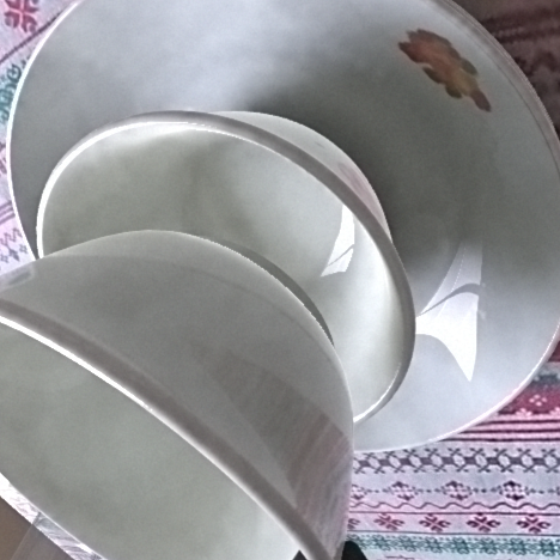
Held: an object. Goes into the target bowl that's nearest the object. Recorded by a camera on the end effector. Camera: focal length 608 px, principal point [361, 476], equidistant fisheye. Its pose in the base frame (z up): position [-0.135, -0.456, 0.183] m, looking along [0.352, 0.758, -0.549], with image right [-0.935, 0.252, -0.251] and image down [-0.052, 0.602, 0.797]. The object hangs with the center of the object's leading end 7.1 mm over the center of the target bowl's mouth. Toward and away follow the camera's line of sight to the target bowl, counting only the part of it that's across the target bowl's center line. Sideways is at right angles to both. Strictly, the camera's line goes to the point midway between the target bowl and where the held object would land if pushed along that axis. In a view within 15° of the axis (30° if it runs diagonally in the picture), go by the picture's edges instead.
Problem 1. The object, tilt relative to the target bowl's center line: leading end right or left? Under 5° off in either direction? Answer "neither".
right
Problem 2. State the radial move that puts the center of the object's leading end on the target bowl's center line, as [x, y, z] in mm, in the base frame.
[12.0, -1.9, 0.0]
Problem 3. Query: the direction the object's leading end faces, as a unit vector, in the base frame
[-0.17, 0.01, -0.99]
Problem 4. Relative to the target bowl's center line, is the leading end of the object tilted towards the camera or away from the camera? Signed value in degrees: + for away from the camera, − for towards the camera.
-7
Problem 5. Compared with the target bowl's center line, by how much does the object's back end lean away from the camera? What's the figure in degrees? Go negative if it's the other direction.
+7
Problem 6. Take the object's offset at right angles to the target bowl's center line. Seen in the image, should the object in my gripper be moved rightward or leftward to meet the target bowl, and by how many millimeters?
Leftward, 9.4 mm
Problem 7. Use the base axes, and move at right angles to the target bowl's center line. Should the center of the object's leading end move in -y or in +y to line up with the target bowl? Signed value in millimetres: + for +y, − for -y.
-1.9
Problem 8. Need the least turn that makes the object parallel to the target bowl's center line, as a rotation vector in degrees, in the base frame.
[-1, -10, 0]
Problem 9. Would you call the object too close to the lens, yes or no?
Yes
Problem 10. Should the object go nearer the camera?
No
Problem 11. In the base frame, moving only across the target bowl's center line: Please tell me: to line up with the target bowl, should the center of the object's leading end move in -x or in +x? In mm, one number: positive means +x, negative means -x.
+12.0
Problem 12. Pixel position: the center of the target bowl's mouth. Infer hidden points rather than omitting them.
[205, 307]
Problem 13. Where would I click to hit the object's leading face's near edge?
[277, 266]
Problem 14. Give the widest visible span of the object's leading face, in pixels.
218 px
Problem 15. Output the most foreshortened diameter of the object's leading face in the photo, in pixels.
128 px
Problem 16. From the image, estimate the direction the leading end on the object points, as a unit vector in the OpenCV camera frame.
[0.41, -0.77, 0.49]
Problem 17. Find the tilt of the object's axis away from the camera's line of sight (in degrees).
55°
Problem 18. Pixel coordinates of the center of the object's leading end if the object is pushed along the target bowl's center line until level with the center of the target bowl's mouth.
[247, 309]
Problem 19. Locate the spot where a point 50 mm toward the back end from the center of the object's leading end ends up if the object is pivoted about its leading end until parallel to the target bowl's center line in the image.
[144, 495]
